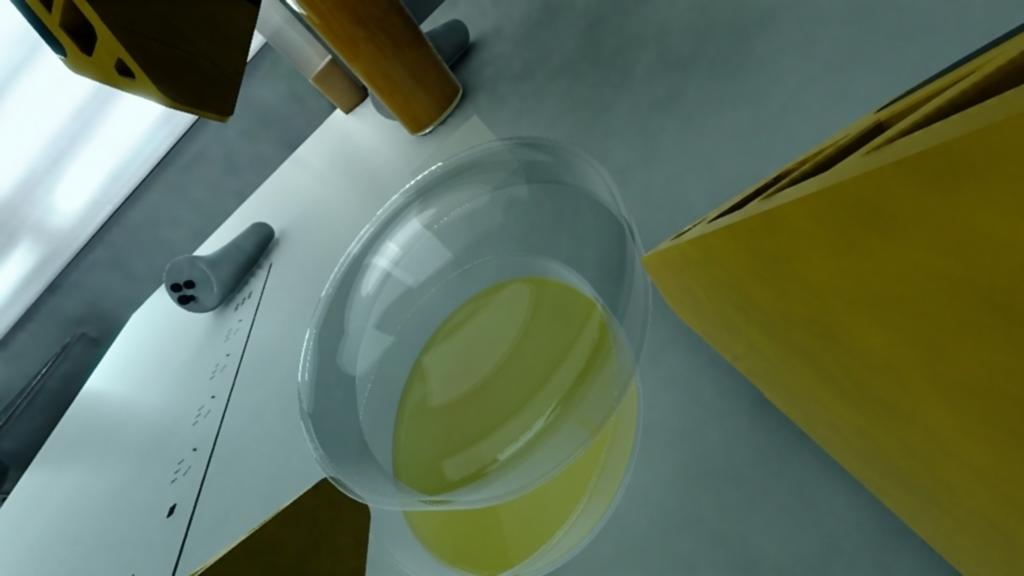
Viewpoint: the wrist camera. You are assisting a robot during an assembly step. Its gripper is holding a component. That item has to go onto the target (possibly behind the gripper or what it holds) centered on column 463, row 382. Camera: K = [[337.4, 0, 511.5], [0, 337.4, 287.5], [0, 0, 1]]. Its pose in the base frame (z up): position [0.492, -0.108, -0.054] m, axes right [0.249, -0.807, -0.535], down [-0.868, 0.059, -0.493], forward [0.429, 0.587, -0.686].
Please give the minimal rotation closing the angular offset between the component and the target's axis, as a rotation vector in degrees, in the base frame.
[-4, 2, 0]
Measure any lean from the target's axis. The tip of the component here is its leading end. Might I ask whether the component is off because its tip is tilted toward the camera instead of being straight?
No
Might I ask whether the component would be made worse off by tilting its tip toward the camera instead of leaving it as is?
No
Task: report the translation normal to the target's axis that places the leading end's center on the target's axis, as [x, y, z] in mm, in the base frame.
[-20.2, 4.7, 0.0]
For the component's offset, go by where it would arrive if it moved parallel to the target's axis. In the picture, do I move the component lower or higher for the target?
Move it lower in the picture.
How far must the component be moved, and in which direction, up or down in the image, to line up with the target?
20.6 mm down
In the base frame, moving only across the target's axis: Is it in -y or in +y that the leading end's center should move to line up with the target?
+y
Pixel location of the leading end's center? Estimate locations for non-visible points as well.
(475, 311)
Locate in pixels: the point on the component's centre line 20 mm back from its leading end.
(433, 280)
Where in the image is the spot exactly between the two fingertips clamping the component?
(484, 397)
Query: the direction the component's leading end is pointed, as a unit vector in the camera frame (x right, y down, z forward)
[0.48, 0.46, 0.74]
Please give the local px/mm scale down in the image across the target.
3.3
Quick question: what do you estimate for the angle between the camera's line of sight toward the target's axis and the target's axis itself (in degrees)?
44°
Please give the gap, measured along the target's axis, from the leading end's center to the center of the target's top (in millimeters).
9.5 mm
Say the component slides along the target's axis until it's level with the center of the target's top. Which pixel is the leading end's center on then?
(493, 323)
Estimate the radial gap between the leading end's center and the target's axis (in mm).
20.7 mm
